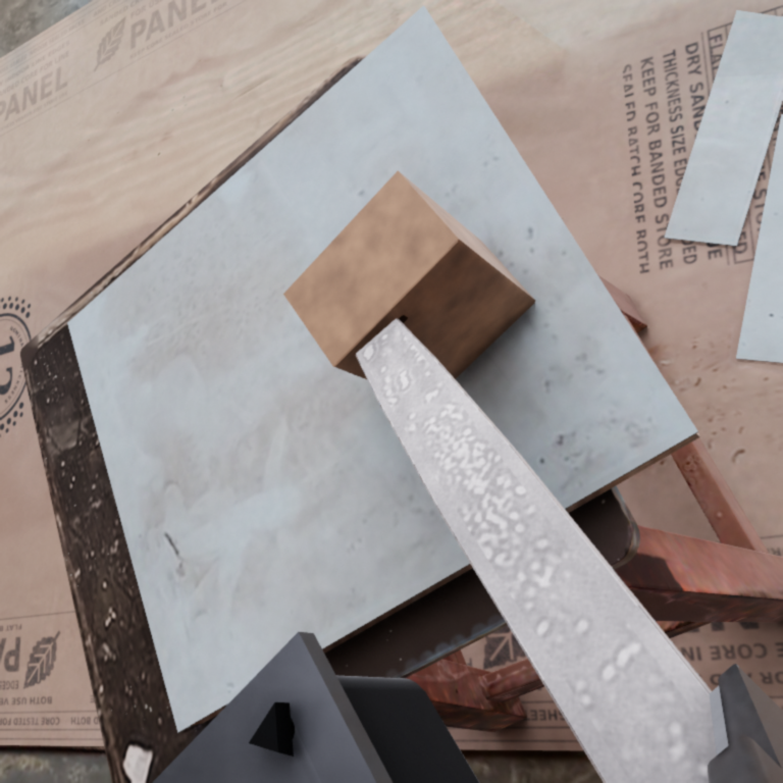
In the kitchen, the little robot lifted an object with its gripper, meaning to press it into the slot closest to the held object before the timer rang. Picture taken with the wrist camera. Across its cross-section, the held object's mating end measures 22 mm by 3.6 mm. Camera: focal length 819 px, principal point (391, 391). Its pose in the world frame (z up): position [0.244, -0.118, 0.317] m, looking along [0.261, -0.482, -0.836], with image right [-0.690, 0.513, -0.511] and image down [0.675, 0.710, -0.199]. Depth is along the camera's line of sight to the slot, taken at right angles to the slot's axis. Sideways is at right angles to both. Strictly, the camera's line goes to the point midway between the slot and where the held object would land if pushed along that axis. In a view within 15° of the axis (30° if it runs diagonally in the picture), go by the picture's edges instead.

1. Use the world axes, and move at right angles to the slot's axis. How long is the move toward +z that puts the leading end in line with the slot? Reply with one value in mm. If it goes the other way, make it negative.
-7.4

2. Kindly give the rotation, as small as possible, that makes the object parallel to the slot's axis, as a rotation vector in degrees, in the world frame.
[-20, 0, -5]

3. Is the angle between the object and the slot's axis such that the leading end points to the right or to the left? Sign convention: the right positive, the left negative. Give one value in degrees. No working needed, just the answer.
1

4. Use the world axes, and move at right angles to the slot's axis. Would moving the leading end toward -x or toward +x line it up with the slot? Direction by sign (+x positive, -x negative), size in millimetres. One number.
0.4

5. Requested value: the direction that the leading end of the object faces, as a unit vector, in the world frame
[0.09, -0.93, -0.35]
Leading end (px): (378, 338)
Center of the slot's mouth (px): (383, 338)
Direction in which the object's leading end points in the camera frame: [-0.36, -0.54, 0.76]
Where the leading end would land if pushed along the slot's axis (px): (373, 332)

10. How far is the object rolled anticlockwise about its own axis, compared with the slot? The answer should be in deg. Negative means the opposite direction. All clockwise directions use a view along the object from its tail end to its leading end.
-9

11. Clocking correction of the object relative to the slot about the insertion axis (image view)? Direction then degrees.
CCW 9 deg
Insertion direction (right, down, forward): [-0.51, -0.71, 0.48]

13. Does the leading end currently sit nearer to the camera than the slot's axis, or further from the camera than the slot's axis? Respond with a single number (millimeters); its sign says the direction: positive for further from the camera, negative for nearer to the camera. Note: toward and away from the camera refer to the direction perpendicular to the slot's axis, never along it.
-7.2

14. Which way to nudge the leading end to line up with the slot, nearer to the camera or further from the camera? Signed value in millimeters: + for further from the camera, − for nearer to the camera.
7.2
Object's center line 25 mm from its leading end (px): (405, 376)
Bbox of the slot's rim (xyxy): [358, 314, 408, 361]

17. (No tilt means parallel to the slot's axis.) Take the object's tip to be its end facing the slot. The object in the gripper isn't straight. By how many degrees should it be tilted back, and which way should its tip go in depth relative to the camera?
21°, tip toward the camera

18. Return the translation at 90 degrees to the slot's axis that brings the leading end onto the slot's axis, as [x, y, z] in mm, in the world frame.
[0.4, 0.0, -7.4]
